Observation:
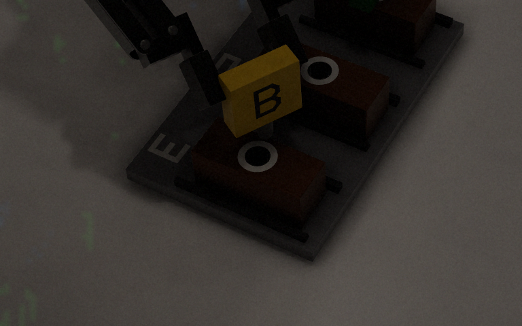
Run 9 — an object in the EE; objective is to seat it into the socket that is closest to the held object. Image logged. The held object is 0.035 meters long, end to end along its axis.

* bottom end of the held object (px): [265, 135]
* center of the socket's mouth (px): [257, 156]
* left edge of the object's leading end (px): [257, 135]
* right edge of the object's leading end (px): [272, 134]
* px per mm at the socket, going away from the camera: 2.2
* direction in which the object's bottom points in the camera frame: [0.07, 0.62, 0.78]
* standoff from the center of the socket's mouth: 1.7 mm
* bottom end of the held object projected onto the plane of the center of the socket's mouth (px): [265, 138]
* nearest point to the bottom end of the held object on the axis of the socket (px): [257, 153]
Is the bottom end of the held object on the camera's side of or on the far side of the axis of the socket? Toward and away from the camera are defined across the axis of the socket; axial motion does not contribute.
far side
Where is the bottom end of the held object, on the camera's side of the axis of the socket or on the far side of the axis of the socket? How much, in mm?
far side, 7.8 mm
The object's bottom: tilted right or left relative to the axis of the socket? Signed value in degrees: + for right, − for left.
1
